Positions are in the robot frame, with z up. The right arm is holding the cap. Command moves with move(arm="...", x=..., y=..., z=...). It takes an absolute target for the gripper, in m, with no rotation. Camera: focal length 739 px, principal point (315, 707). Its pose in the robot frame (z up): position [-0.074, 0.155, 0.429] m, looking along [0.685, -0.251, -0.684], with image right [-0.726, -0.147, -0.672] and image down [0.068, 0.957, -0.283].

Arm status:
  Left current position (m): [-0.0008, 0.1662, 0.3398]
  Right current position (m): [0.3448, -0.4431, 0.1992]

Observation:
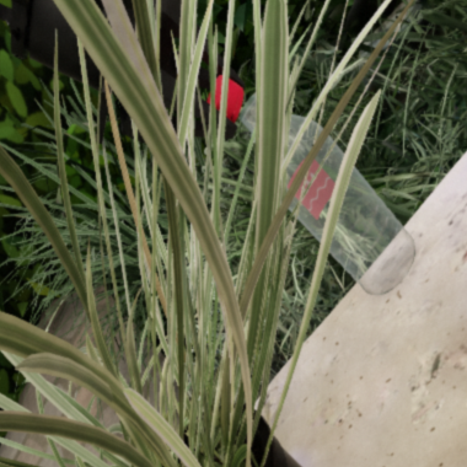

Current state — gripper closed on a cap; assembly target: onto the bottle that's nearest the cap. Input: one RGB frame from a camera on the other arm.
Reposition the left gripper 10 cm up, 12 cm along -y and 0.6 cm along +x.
move(arm="left", x=0.0052, y=0.0462, z=0.4398)
